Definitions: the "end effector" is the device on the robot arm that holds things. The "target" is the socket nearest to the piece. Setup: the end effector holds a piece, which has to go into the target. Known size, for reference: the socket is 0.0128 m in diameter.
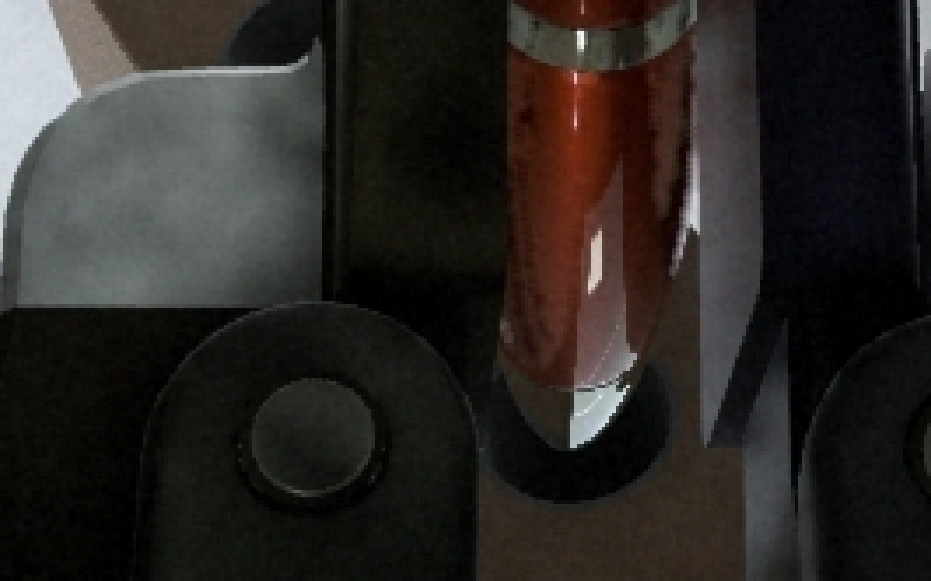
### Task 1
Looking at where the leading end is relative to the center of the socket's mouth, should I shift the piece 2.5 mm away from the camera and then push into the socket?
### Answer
No. Tilt the piece's tail end 5.8° left and 9.2° away from the camera, pivoting on its leading end. Then make that move, and guide it straight in.
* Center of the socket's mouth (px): [575, 418]
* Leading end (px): [569, 426]
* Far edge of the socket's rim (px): [559, 340]
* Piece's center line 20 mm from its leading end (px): [574, 279]
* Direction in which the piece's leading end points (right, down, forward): [-0.07, 0.61, 0.79]
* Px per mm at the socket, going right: 15.3
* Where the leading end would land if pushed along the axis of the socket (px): [574, 452]
